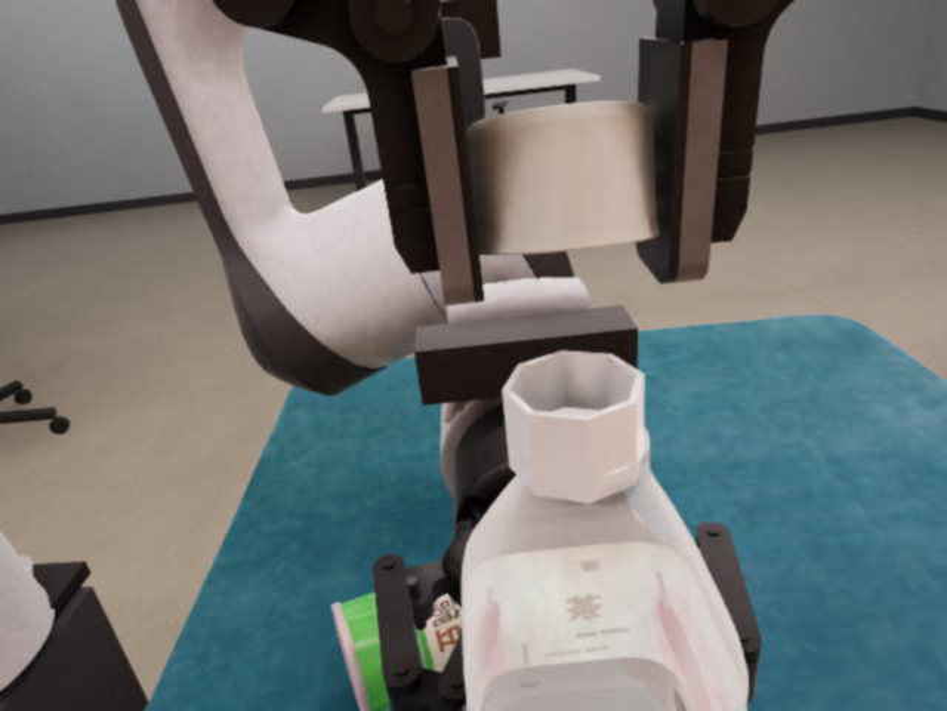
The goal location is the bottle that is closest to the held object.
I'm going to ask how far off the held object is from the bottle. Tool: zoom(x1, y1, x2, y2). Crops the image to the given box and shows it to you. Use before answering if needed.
zoom(370, 0, 790, 420)
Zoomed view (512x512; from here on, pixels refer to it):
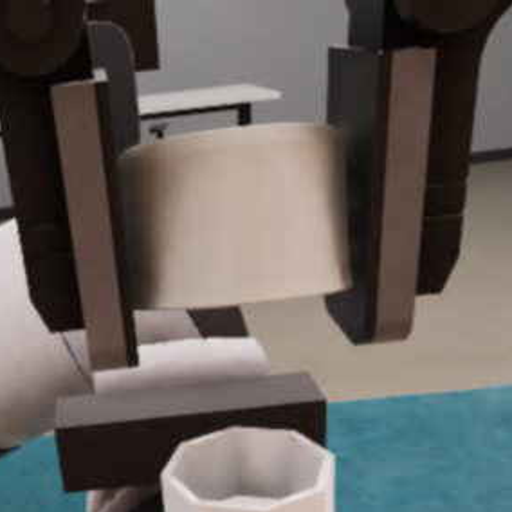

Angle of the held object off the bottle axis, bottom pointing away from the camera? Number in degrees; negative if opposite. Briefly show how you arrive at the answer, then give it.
If it were straight, the held object would be seen about 72° from end-on
It's seen about 86° from end-on
Its tail end leans 86 - 72 = 14° further from the camera, so its bottom points nearer to the camera
So: -14

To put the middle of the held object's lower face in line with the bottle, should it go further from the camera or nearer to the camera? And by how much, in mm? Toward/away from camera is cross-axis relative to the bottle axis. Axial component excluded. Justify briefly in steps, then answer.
Bottom at [236, 296], bottle at [247, 464]
Gap along the axis ≈ 25.0 mm
Pushed straight on, it lands at [243, 449]
Its miss has a component of 15.4 px further from the camera
Scale that way ≈ 3.1 px/mm
Offset = 15.4 / 3.1 = 5.0 mm
So: Nearer, 5.0 mm

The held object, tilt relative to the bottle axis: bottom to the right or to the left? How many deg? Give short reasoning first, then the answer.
Bottom at [236, 296]
20 mm back along its center line: [226, 151]
If it were straight, that would be at [230, 151]
The difference has a component of 4.2 px to the left
At about 7.44 px/mm, that's 4.2 / 7.44 = 0.6 mm
Its tail end leans asin(0.6 / 20) = 2° that way, so its bottom points to the right
So: Right, 2°

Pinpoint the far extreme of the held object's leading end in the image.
[237, 288]

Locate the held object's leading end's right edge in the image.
[352, 285]

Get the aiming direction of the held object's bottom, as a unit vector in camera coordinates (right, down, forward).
[0.10, 0.97, 0.23]

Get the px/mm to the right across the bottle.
6.6

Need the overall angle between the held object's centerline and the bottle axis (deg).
13°
